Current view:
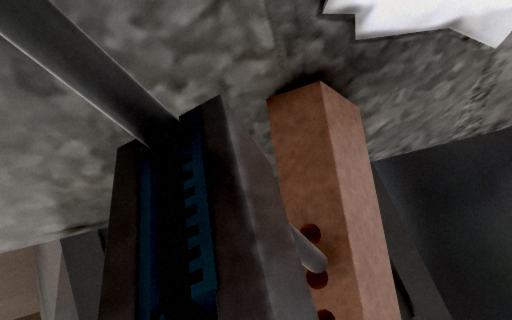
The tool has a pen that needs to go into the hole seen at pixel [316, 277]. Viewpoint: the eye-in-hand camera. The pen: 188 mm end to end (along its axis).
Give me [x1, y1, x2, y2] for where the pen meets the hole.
[280, 200, 380, 300]
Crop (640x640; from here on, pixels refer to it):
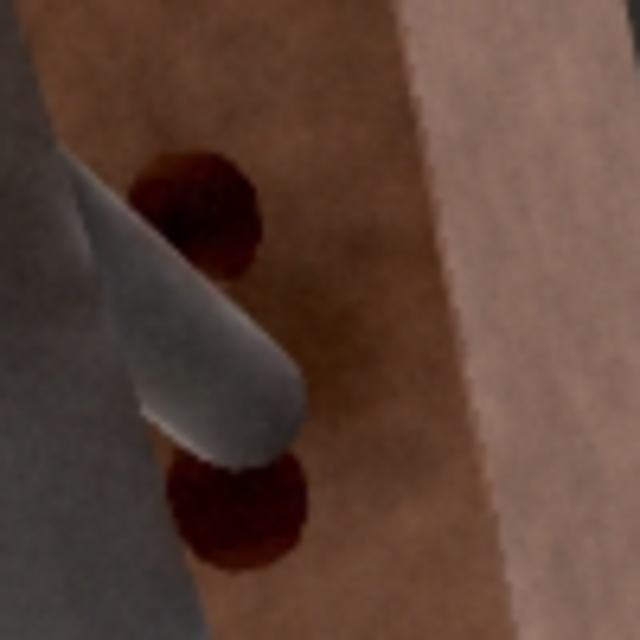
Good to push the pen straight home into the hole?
Not yet. Tilt the pen's tail end 15° down in the image and 9° away from the camera, pivoting on its leading end. Move the pen 4.4 mm down in the image and 4.1 mm away from the camera. Then guide it straight in.
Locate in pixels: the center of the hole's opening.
[236, 495]
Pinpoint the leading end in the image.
[251, 411]
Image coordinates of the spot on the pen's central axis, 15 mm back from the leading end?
[171, 344]
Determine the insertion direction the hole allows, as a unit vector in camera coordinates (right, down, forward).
[0.50, 0.13, 0.86]
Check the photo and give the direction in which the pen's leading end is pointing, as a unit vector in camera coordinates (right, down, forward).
[0.39, 0.42, 0.82]
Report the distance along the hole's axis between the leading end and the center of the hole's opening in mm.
5.1 mm
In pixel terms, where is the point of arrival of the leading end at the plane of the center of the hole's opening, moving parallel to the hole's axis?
[284, 406]
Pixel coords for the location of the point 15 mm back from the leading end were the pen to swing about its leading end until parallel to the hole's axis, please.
[142, 429]
